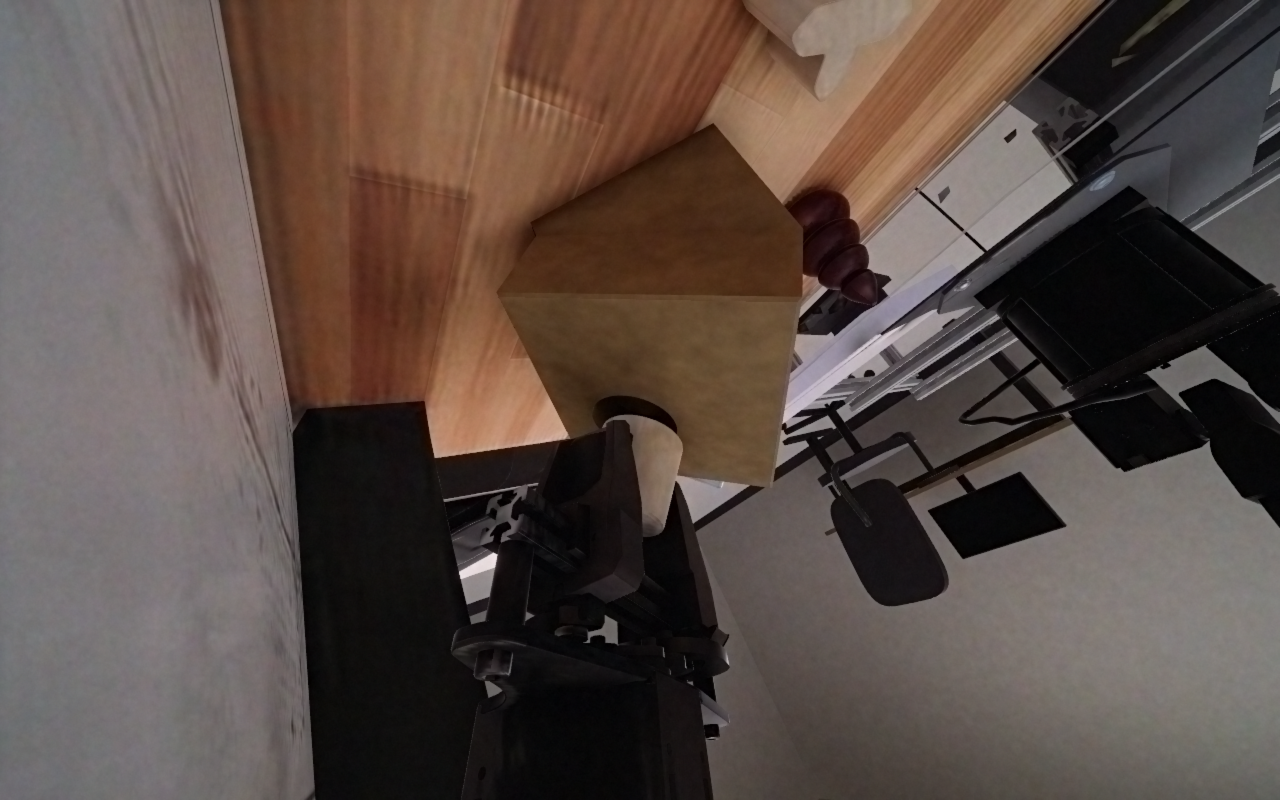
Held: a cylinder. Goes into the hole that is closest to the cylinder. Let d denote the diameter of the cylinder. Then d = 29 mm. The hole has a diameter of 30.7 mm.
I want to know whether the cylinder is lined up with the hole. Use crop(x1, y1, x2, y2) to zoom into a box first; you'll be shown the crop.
crop(520, 300, 740, 520)
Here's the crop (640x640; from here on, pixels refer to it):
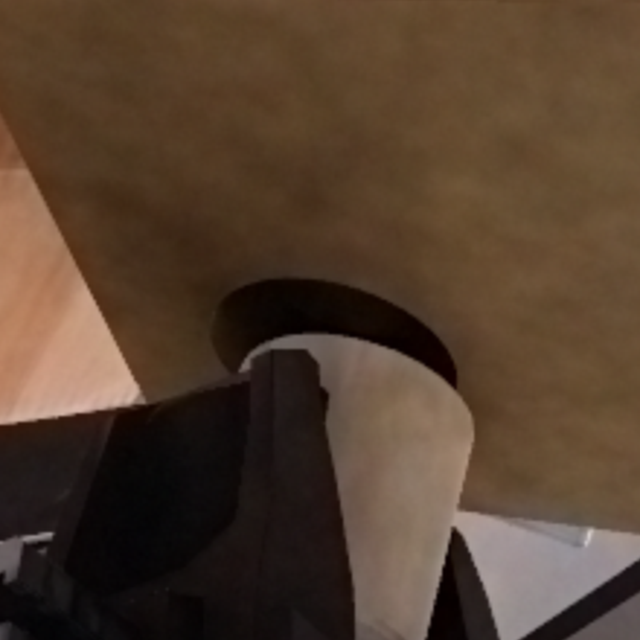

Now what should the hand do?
Shift the cylinder 4.3 mm left and 1.8 mm towards the camera. Then slide it straight in.
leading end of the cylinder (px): [357, 401]
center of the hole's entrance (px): [331, 360]
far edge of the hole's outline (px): [315, 422]
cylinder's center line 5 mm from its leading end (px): [346, 437]
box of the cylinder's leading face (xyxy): [241, 329, 475, 465]
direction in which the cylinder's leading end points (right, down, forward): [0.26, -0.78, 0.57]
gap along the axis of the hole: 3.5 mm
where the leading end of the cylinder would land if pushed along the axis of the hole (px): [363, 377]
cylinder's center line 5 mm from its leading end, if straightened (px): [347, 436]
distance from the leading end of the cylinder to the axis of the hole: 4.7 mm
